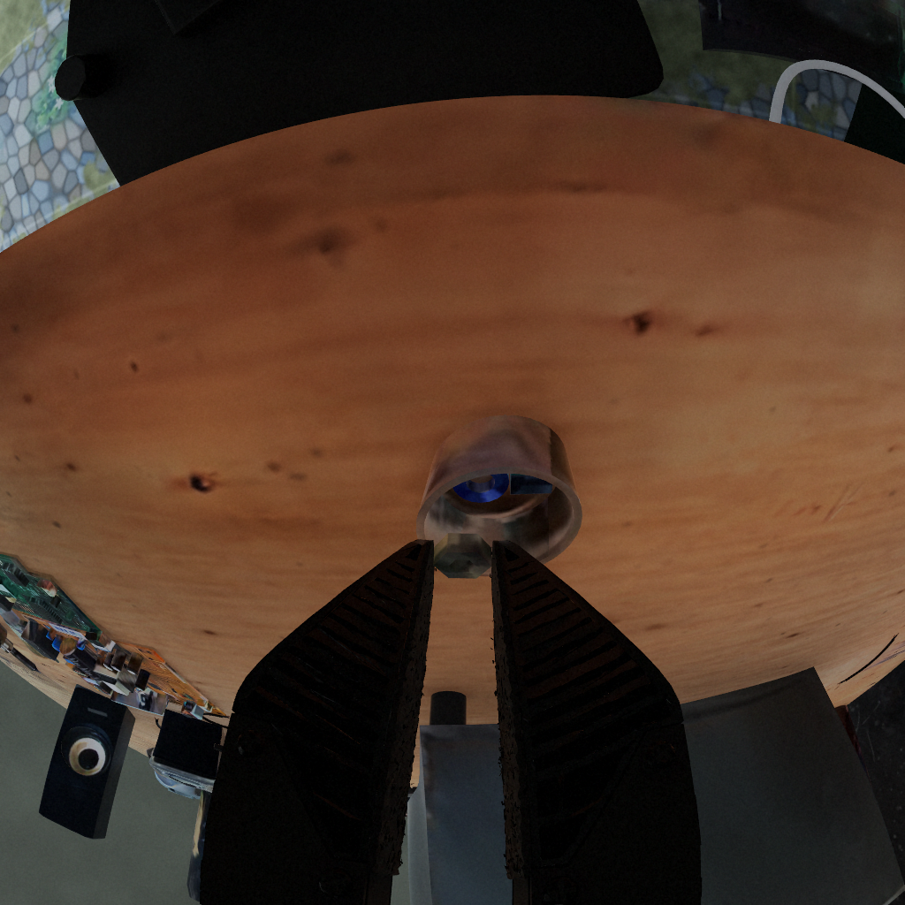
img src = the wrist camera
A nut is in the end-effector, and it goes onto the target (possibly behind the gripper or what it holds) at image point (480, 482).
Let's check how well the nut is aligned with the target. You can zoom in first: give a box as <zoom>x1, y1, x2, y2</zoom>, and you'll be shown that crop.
<zoom>320, 400, 560, 640</zoom>
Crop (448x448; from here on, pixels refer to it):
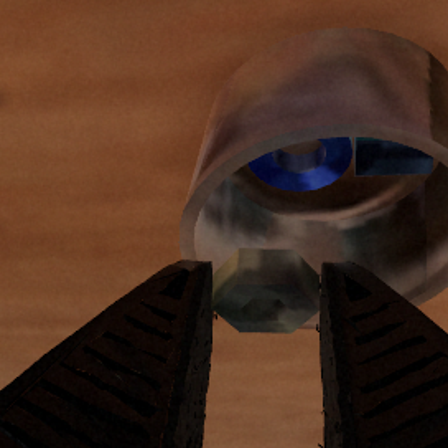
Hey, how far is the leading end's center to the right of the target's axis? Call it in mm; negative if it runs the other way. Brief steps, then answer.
Leading end at (266, 275), target at (299, 154)
Gap along the axis ≈ 26.7 mm
Pushed straight on, it lands at (266, 129)
Its miss has a component of 32.3 px left
Scale that way ≈ 6.82 px/mm
Offset = 32.3 / 6.82 = 4.7 mm
Final answer: -4.7
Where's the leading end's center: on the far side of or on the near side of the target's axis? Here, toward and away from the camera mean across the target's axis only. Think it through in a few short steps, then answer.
Leading end at (266, 275), target at (299, 154)
Gap along the axis ≈ 26.7 mm
Pushed straight on, it lands at (266, 129)
Its miss has a component of 26.2 px to the near side
Scale that way ≈ 5.01 px/mm
Offset = 26.2 / 5.01 = 5.2 mm
Final answer: Near side
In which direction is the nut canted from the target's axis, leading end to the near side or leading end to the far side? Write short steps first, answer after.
Leading end at (266, 275)
10 mm back along its center line: (264, 346)
If it were straight, that would be at (266, 342)
The difference has a component of 4.1 px to the far side
At about 4.76 px/mm, that's 4.1 / 4.76 = 0.9 mm
Its tail end leans asin(0.9 / 10) = 5° that way, so its leading end points to the near side
Final answer: Near side
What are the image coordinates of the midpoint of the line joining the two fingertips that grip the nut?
(266, 279)
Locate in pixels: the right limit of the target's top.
(353, 153)
